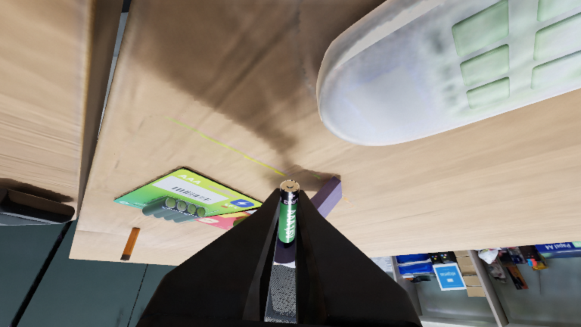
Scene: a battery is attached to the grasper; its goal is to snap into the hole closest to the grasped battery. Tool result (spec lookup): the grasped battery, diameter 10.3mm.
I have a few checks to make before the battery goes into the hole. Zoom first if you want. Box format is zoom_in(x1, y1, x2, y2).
zoom_in(230, 180, 330, 280)
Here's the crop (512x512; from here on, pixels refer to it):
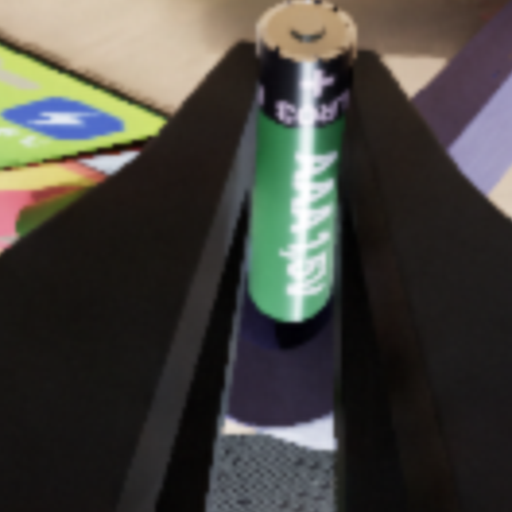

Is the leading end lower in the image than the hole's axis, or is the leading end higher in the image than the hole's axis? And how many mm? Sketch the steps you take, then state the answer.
Leading end at [289, 287], hole at [280, 285]
Gap along the axis ≈ 5.6 mm
Pushed straight in, it lands at [300, 295]
Its miss has a component of 11.3 px down in the image
Scale that way ≈ 7.97 px/mm
Offset = 11.3 / 7.97 = 1.4 mm
So: 1.4 mm lower

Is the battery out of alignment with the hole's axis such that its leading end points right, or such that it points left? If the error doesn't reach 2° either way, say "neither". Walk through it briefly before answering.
Leading end at [289, 287]
30 mm back along its center line: [301, 120]
If it were straight, that would be at [216, 228]
The difference has a component of 72.1 px right
At about 9.15 px/mm, that's 72.1 / 9.15 = 7.9 mm
Its back end leans asin(7.9 / 30) = 15° that way, so its leading end points left
So: Left

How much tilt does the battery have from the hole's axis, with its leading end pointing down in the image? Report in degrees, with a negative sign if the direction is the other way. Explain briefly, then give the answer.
Leading end at [289, 287]
30 mm back along its center line: [301, 120]
If it were straight, that would be at [216, 228]
The difference has a component of 112.6 px up in the image
At about 9.33 px/mm, that's 112.6 / 9.33 = 12.1 mm
Its back end leans asin(12.1 / 30) = 24° that way, so its leading end points down in the image
So: 24
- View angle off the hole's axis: 19°
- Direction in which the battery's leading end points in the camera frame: [-0.05, 0.81, 0.59]
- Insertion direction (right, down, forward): [0.23, 0.49, 0.84]
